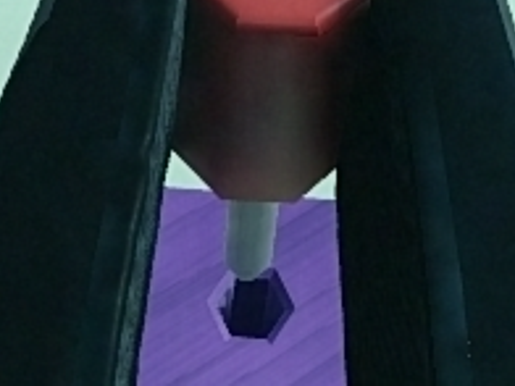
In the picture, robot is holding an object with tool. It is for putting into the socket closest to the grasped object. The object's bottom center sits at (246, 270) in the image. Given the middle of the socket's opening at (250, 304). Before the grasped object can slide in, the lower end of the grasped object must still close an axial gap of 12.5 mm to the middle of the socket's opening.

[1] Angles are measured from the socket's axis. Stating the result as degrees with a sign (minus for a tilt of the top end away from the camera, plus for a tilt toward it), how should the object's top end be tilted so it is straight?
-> +3.8°
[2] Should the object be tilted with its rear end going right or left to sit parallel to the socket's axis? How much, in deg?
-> Right, 1.1°
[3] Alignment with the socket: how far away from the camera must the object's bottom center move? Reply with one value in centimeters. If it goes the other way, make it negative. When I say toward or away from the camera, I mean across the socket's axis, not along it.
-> 0.18
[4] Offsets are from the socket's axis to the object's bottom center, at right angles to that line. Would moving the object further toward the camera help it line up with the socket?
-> No
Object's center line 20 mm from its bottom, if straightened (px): (260, 171)
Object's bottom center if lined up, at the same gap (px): (259, 252)
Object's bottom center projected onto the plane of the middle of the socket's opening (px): (238, 321)
